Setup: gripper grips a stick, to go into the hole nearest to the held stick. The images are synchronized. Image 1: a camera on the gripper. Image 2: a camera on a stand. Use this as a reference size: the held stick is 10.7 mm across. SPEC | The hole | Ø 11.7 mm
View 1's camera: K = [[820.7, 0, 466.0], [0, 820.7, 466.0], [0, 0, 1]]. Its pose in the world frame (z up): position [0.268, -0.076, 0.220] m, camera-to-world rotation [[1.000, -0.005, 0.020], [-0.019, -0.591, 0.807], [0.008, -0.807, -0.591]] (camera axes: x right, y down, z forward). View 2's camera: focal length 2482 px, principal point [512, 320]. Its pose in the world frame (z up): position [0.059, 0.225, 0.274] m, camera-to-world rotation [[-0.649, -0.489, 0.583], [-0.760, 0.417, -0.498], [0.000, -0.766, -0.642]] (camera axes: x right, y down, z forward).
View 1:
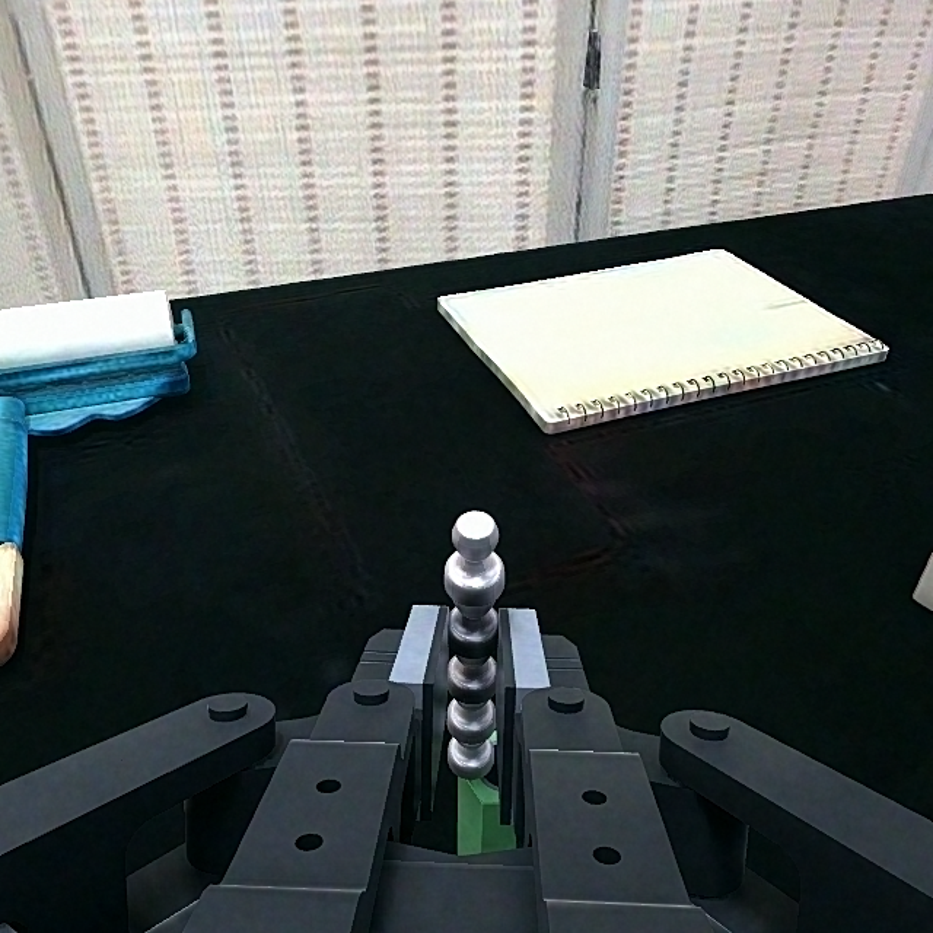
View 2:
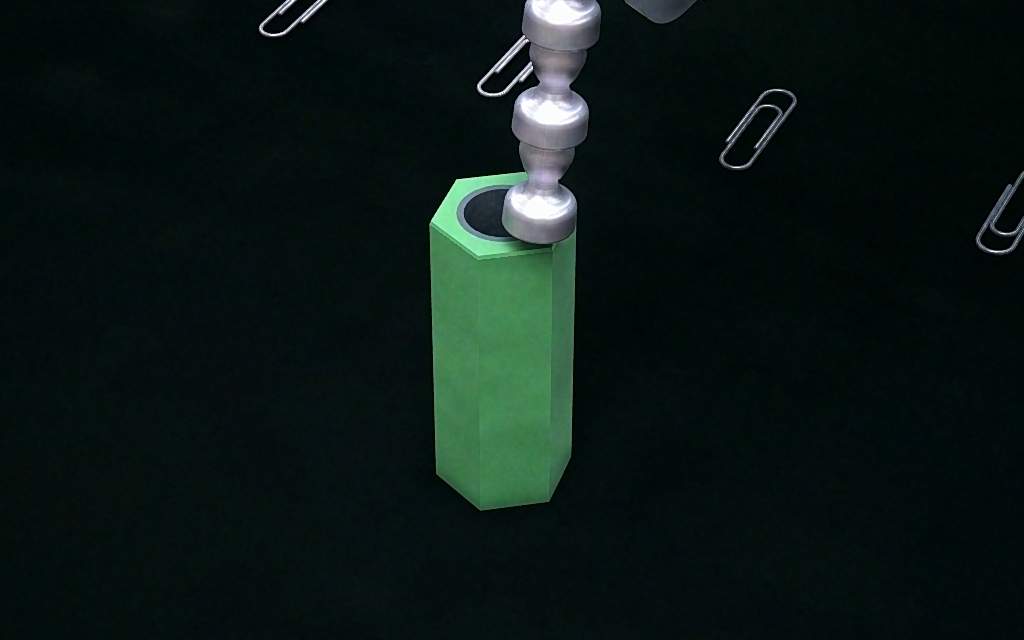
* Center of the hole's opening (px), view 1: [505, 765]
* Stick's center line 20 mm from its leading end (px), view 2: [551, 106]

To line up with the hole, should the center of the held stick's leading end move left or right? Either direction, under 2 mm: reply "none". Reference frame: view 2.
Left
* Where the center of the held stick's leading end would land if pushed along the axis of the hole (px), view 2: [538, 238]

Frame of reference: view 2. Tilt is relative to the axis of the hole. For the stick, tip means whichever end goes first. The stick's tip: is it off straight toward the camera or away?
Toward, by 4.1°.
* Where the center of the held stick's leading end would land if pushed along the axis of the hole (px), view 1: [470, 765]
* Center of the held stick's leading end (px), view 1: [470, 758]
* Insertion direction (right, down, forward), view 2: [0.00, 0.77, 0.64]
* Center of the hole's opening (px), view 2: [503, 212]
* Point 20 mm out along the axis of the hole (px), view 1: [508, 710]

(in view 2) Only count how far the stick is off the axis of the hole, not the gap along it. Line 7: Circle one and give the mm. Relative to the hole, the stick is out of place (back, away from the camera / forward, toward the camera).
Forward, toward the camera, 6.1 mm
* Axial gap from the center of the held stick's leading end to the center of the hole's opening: 2.5 mm
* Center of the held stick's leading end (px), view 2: [538, 224]
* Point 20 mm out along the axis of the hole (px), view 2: [503, 101]
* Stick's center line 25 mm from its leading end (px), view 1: [472, 699]
